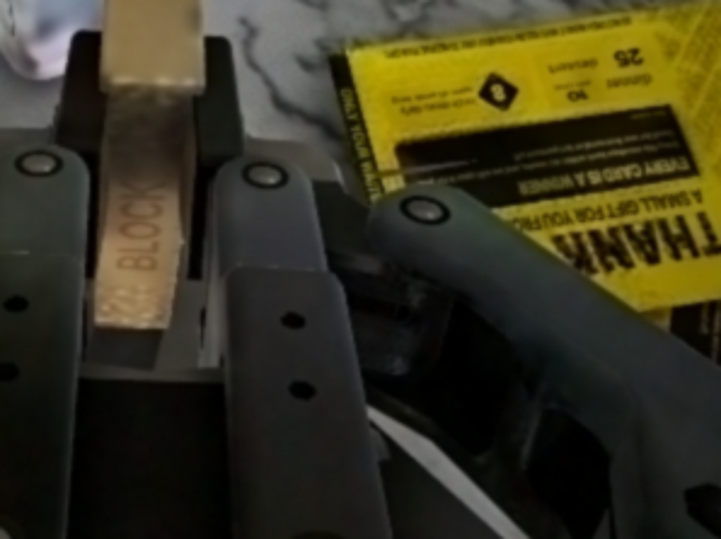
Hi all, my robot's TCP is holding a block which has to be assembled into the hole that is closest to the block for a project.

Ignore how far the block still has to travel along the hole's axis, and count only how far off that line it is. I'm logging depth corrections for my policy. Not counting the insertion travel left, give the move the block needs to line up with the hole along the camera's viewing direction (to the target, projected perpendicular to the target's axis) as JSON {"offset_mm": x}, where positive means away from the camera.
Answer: {"offset_mm": 14}

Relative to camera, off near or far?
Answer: Near

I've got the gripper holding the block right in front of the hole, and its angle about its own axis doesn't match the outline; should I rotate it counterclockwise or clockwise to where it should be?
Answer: Rotate it 13° clockwise.

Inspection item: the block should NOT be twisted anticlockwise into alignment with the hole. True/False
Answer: True

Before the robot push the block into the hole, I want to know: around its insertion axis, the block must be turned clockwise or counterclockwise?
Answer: Clockwise
